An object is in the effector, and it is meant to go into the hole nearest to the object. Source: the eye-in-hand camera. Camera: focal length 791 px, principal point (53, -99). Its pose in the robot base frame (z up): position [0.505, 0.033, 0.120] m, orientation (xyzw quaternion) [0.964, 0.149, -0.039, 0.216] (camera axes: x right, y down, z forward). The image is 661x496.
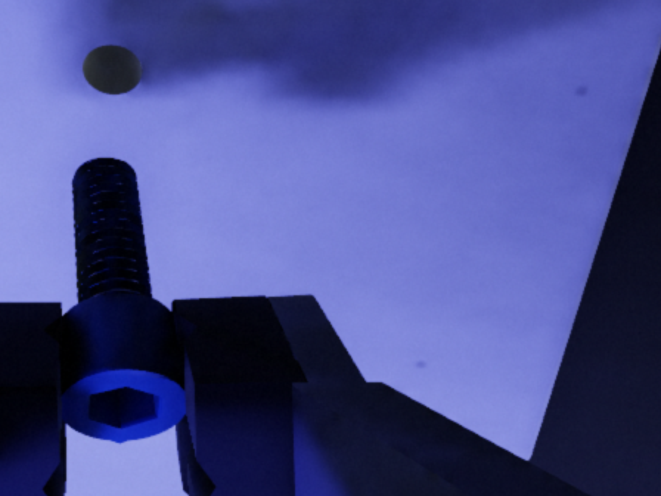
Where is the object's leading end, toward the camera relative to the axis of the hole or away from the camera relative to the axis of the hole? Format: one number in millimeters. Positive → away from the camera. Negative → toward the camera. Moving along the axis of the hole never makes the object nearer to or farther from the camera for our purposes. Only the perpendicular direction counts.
0
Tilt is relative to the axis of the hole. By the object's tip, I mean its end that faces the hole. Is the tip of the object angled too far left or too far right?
Too far left
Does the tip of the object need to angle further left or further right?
Further right
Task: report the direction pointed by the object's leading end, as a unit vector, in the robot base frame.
[-0.17, 0.05, -0.98]
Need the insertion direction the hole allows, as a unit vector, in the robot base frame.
[0.00, 0.00, -1.00]
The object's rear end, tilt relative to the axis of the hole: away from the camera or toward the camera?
away
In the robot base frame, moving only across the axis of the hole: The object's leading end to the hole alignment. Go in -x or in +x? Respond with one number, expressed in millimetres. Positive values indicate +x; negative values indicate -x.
-1
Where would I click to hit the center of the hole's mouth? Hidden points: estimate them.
(112, 70)
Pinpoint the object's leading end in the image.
(104, 176)
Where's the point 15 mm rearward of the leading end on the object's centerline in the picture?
(112, 284)
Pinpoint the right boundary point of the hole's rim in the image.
(141, 74)
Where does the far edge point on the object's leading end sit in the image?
(101, 199)
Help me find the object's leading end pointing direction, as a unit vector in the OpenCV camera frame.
[0.00, -0.50, 0.87]
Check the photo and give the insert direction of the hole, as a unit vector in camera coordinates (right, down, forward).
[0.14, -0.40, 0.90]
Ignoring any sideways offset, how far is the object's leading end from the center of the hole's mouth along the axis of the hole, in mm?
23 mm
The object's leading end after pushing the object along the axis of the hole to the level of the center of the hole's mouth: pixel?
(116, 70)
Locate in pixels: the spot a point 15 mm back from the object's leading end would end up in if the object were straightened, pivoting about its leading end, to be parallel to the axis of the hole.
(93, 274)
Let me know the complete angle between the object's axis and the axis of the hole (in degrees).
10
